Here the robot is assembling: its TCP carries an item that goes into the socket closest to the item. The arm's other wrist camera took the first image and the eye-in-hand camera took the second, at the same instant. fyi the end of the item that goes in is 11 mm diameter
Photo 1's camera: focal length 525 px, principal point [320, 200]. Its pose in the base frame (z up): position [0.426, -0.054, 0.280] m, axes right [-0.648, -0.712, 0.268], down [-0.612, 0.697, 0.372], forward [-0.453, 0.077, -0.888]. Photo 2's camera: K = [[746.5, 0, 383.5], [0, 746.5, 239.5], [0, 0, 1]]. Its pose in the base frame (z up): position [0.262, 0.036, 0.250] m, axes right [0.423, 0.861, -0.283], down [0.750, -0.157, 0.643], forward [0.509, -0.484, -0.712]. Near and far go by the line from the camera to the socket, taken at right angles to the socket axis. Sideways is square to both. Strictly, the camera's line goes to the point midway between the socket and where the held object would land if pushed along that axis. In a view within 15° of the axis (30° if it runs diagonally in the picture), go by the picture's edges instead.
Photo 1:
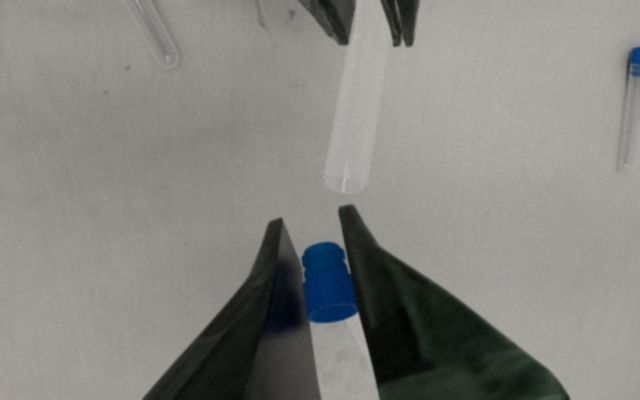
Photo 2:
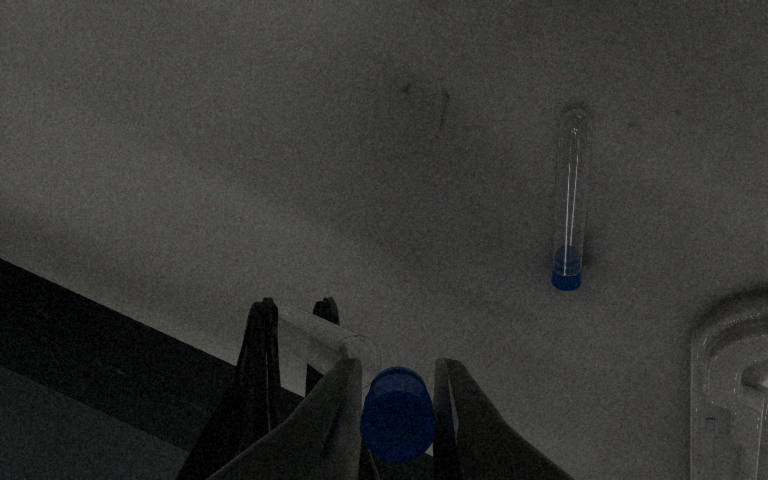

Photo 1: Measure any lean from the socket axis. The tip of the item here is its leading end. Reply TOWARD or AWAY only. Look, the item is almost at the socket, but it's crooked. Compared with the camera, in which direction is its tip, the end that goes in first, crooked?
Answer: AWAY

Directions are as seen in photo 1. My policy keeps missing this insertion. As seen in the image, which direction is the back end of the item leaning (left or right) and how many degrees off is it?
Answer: Right, 19 degrees

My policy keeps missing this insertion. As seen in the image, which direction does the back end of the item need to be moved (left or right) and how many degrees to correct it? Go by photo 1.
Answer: Left, 19 degrees

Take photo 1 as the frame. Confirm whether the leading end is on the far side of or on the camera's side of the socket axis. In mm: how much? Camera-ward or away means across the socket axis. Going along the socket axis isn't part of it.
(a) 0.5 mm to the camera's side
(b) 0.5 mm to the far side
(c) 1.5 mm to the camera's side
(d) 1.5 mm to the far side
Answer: c
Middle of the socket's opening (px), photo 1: [344, 185]
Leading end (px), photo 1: [321, 250]
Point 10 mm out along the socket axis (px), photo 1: [338, 220]
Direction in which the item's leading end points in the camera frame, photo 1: [-0.16, -0.84, 0.51]
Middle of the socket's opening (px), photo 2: [355, 363]
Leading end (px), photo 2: [398, 391]
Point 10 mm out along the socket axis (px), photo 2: [370, 372]
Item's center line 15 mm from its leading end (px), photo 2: [398, 423]
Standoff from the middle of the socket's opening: 19.0 mm
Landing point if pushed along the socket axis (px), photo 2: [366, 372]
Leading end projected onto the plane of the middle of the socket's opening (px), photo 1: [334, 181]

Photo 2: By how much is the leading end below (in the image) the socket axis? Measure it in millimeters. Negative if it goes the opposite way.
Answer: 0.5
